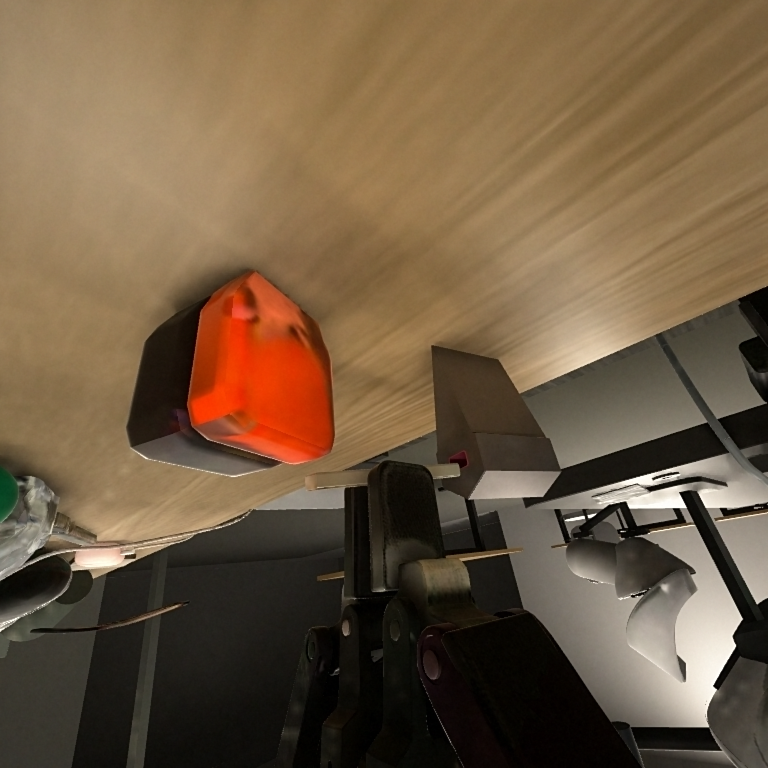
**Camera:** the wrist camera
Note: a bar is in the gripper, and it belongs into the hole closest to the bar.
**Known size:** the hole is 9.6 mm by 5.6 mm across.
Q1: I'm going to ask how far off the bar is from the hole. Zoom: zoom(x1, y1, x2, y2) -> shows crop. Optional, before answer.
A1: zoom(410, 410, 510, 510)
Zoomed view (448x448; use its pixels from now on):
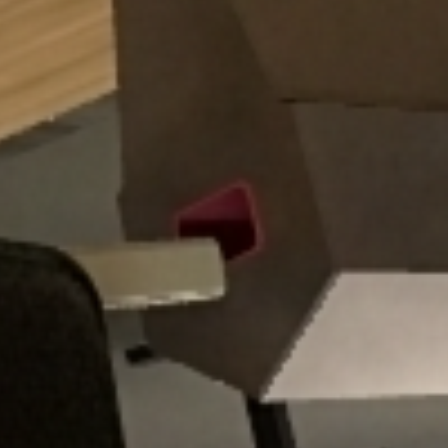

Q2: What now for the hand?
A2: Tilt the bar's rear end 4 deg up in the image and 4 deg away from the camera, pivoting on its leading end. Roll it 11 deg counterclockwise, as seen from its rear end. Move the bar 3.5 mm up in the image. Then push it straight in.
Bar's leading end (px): (188, 271)
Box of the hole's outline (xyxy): [175, 183, 259, 278]
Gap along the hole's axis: 3.3 mm
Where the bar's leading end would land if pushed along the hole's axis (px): (217, 271)
